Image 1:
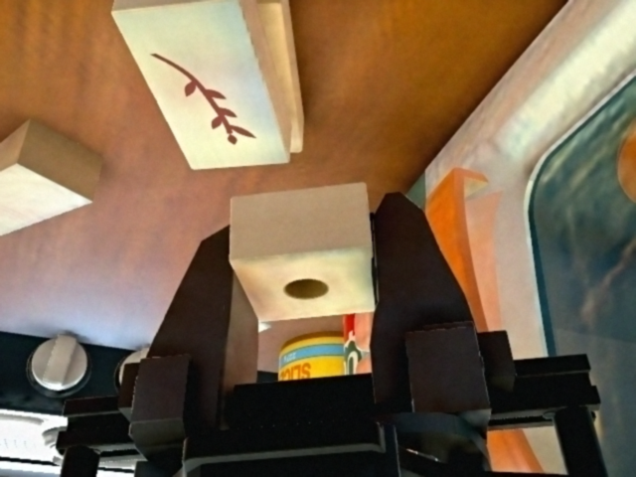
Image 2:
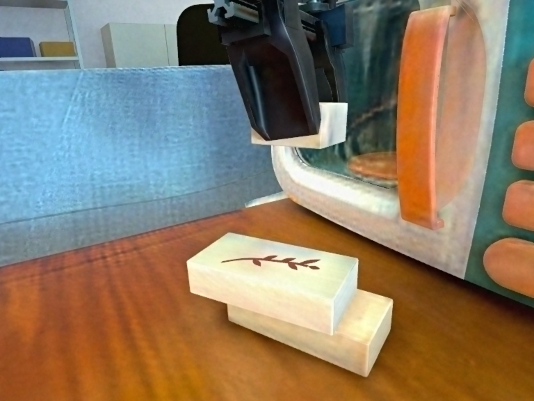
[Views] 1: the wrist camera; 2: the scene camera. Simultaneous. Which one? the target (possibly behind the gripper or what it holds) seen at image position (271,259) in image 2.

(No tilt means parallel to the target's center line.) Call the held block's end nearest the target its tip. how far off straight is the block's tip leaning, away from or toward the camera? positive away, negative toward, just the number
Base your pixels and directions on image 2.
-4°
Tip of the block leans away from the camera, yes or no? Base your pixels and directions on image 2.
No
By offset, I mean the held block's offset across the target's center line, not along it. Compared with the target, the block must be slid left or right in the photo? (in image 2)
Left
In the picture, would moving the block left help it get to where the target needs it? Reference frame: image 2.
Yes
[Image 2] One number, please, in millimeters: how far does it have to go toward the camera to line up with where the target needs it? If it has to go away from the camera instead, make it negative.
+24.3 mm
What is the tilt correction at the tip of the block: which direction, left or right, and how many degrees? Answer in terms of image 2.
Right, 2°
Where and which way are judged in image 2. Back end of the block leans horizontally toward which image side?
Right
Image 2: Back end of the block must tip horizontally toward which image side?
Left
